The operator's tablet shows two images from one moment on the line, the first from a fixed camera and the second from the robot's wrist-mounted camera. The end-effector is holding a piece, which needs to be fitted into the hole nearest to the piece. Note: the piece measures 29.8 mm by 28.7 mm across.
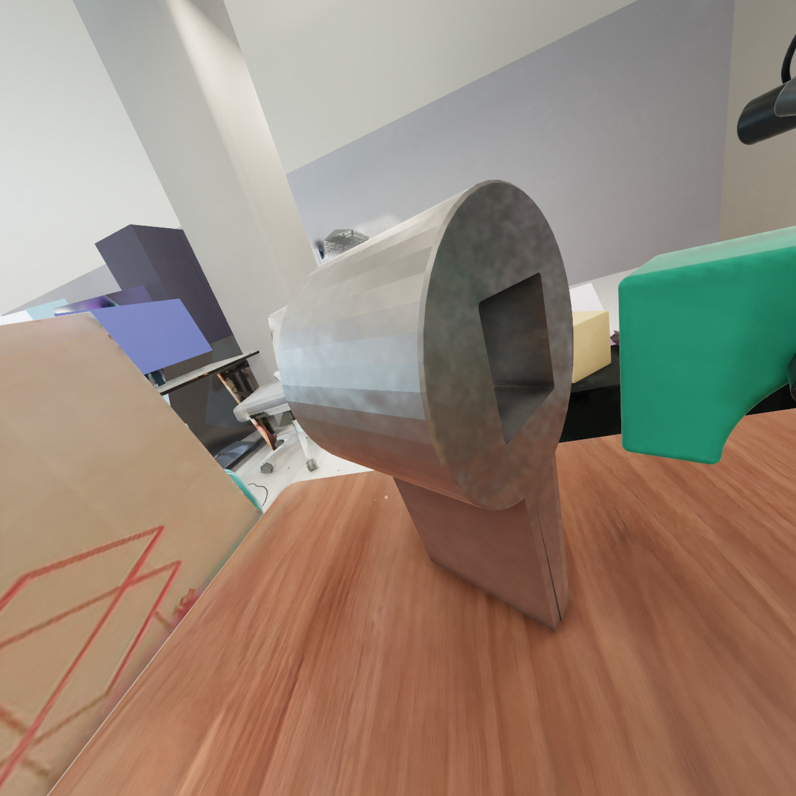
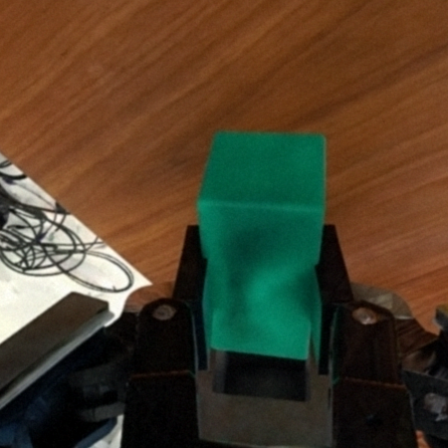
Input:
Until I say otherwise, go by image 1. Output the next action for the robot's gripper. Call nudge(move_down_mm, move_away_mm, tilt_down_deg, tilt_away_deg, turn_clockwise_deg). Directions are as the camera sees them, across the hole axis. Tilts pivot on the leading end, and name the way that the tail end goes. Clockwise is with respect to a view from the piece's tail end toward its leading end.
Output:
nudge(0.1, 0.1, -1, 1, -2)

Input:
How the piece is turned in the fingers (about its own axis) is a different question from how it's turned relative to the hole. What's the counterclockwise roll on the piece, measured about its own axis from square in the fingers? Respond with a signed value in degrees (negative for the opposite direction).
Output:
-6
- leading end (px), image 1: (637, 347)
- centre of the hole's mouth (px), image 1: (523, 354)
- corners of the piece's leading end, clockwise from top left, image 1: (615, 279), (651, 255), (650, 390), (620, 453)
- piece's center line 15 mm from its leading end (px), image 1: (758, 342)
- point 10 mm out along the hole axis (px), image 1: (569, 352)
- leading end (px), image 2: (262, 315)
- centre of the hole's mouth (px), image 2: (262, 353)
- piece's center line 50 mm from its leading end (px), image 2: (263, 196)
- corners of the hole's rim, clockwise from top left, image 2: (221, 312), (309, 317), (311, 402), (211, 392)
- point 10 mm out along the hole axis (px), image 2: (262, 336)
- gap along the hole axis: 21.9 mm
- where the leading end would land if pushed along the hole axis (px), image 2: (262, 354)
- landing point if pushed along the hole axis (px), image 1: (523, 353)
